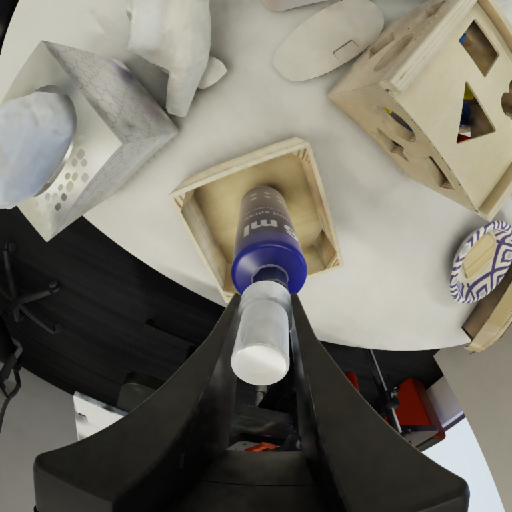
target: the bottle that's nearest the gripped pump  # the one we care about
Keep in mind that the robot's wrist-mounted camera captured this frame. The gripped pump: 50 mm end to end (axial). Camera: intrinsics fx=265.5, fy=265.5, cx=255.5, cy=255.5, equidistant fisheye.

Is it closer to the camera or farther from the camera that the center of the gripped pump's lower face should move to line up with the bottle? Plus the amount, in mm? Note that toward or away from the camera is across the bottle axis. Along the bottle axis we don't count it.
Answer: 6.1 mm farther

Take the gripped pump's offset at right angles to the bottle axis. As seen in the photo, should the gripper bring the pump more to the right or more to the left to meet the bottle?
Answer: It should bring it more to the right.

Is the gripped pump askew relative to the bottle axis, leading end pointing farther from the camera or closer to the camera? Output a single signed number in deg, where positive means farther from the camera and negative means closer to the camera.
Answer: +13

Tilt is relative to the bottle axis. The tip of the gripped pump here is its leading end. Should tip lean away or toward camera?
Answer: toward

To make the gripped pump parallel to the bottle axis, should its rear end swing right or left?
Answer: Right

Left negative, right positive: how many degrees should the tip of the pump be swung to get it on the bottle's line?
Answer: -4°
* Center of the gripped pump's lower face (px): [266, 304]
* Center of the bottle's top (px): [271, 293]
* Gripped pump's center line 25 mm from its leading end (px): [263, 329]
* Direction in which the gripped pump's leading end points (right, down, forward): [0.08, -0.29, 0.95]
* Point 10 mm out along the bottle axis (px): [272, 304]
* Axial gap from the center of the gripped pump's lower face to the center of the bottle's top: 17.1 mm
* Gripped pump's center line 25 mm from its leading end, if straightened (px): [268, 338]
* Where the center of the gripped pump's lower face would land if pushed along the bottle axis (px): [264, 285]
